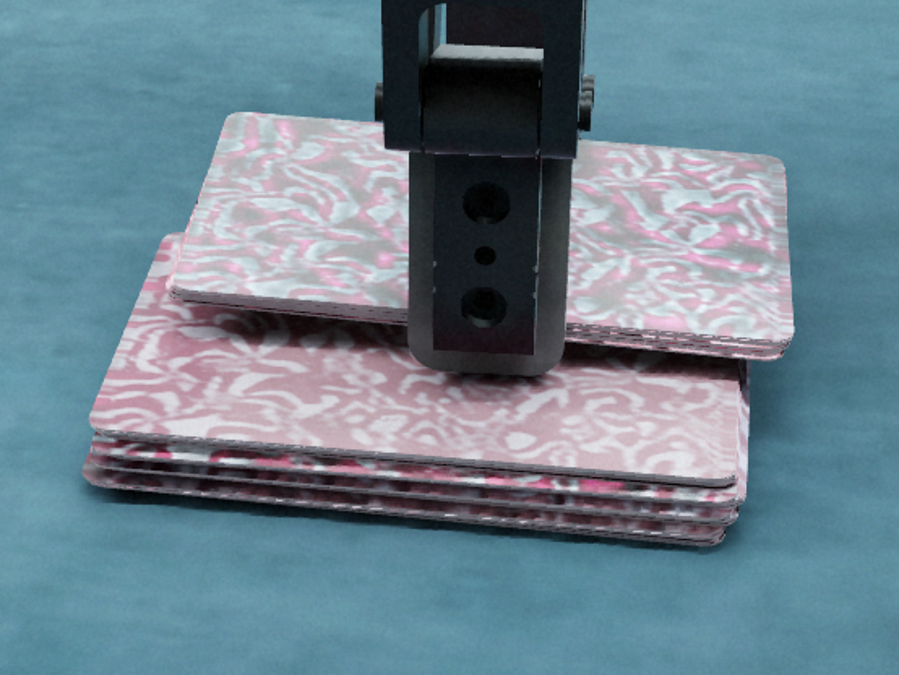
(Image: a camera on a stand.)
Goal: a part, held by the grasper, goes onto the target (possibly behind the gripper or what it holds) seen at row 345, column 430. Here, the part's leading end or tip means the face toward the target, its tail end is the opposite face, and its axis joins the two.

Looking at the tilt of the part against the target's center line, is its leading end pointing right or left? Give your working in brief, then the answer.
Leading end at (487, 234)
10 mm back along its center line: (492, 176)
If it were straight, that would be at (490, 176)
The difference has a component of 1.9 px right
At about 6.66 px/mm, that's 1.9 / 6.66 = 0.3 mm
Its tail end leans asin(0.3 / 10) = 2° that way, so its leading end points left
=> Left

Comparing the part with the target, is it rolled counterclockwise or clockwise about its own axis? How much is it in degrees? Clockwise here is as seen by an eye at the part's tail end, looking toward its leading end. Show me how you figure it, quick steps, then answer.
Across its leading end, its midline runs from (196, 207) to (783, 262)
Matched to the target, that would run from (196, 205) to (783, 264)
So it's rolled about 1° counterclockwise
=> 1° counterclockwise

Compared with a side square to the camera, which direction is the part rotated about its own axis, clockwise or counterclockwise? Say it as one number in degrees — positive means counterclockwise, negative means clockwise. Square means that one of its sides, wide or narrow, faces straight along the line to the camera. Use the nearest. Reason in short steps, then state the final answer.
Across its leading end, its midline runs from (196, 207) to (783, 262)
Square to the camera, that would run from (194, 214) to (783, 255)
So it's rolled about 3° clockwise
=> -3

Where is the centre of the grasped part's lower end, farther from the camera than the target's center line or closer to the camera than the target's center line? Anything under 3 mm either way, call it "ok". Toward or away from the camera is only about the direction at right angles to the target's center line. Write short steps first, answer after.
Leading end at (487, 234), target at (430, 345)
Gap along the axis ≈ 5.2 mm
Pushed straight on, it lands at (486, 264)
Its miss has a component of 82.2 px farther from the camera
Scale that way ≈ 3.34 px/mm
Offset = 82.2 / 3.34 = 24.6 mm
=> Farther

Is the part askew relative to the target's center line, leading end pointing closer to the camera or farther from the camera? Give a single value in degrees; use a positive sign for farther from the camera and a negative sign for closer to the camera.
1
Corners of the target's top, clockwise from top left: (165, 227), (745, 270), (739, 482), (80, 428)
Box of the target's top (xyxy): [80, 227, 745, 482]
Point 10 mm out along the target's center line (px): (432, 285)
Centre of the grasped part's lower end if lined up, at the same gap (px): (431, 314)
